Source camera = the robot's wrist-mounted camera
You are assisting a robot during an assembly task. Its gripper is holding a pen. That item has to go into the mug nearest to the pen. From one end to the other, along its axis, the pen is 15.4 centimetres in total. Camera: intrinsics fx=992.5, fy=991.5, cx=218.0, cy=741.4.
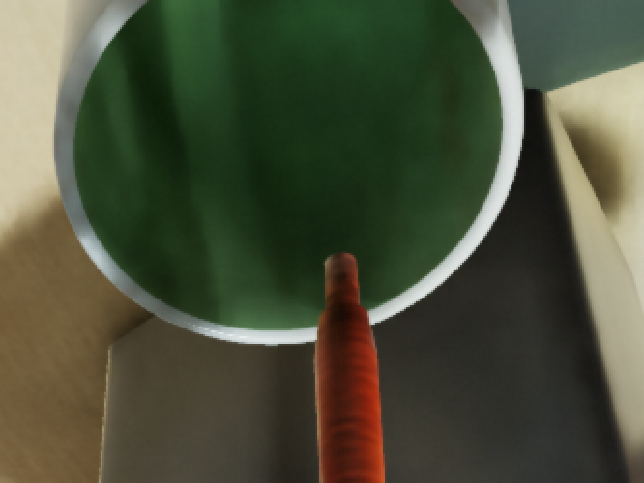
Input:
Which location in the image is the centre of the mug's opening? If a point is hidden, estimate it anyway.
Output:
x=286, y=180
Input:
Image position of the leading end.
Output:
x=340, y=262
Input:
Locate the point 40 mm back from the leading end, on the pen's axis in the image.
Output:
x=349, y=447
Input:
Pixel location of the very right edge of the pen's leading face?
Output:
x=356, y=261
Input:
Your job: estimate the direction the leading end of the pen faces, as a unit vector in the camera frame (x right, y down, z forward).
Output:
[-0.02, -0.98, 0.22]
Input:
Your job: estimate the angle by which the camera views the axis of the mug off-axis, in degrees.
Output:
40.1°
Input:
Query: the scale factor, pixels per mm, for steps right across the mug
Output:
5.5
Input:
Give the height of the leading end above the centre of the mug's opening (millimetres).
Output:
3 mm
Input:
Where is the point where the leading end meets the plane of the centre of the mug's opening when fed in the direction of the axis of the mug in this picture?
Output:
x=339, y=249
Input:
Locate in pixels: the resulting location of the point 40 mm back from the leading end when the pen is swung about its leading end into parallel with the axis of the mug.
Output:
x=351, y=429
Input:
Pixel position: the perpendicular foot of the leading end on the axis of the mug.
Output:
x=286, y=194
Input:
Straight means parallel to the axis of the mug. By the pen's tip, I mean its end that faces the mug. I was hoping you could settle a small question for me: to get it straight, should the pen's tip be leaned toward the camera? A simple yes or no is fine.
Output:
No
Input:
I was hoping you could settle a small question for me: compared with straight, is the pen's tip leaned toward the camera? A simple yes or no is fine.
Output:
Yes
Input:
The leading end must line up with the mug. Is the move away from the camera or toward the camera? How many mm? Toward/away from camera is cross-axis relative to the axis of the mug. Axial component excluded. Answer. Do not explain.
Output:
toward, 17 mm
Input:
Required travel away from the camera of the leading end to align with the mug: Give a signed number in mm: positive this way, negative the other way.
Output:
-17
